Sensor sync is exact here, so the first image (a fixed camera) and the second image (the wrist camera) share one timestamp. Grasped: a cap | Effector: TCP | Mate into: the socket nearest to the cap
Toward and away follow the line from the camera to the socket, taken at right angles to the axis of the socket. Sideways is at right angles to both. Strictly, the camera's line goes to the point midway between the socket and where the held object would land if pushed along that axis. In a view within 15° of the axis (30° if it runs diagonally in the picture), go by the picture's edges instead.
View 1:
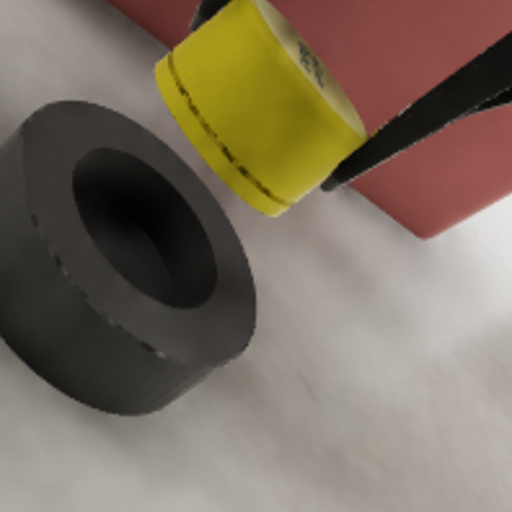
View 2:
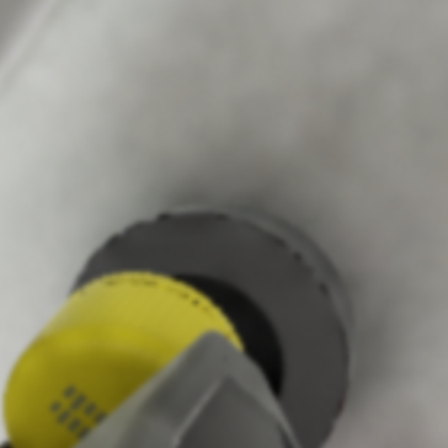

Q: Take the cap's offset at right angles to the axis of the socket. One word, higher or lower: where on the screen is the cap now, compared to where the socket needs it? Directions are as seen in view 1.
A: higher
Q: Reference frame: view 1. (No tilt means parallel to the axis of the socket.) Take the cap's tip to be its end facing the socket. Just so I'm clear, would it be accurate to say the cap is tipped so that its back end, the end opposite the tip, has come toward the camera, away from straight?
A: No
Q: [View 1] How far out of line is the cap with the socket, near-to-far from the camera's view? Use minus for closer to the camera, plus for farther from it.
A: -6.0 mm
